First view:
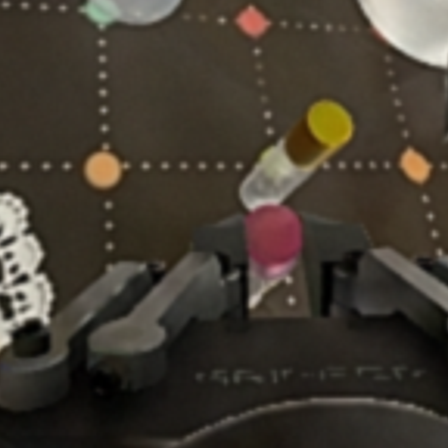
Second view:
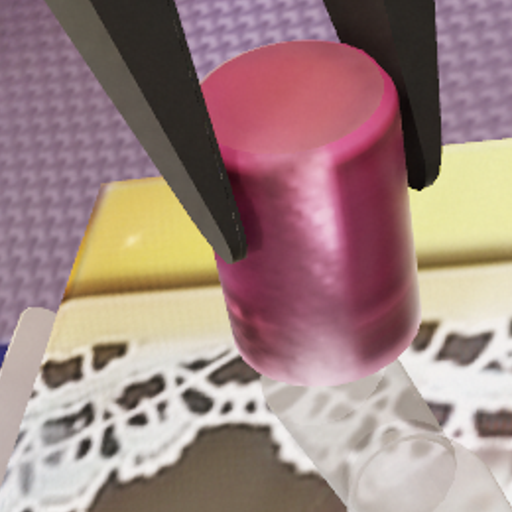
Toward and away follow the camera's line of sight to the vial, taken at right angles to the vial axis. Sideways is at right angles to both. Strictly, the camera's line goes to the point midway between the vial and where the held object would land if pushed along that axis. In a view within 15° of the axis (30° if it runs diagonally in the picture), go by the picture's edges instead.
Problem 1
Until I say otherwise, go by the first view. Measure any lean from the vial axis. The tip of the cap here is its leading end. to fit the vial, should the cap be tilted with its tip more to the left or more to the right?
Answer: left
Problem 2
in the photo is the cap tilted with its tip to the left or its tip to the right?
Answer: right
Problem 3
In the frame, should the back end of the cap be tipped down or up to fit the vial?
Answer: up
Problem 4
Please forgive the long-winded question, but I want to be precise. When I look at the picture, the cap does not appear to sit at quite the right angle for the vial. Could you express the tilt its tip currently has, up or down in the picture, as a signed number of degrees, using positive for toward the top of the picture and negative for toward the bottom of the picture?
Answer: +4°
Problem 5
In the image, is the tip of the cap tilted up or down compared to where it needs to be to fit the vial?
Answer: up
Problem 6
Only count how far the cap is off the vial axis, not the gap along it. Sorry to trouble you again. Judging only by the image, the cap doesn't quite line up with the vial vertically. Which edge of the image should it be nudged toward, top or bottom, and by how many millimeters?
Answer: Bottom, 1.0 mm
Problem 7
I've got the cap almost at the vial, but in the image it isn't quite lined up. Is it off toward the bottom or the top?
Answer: top
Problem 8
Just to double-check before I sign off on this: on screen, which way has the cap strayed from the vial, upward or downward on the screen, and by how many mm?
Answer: Upward, 1.0 mm
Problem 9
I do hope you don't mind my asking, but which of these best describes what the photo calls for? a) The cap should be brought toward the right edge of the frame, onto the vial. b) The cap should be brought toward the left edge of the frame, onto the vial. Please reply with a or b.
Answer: a
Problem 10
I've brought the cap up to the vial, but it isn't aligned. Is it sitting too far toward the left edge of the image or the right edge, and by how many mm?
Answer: The left edge, 2.6 mm
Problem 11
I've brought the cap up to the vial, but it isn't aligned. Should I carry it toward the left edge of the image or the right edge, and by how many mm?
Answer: The right edge, 2.6 mm
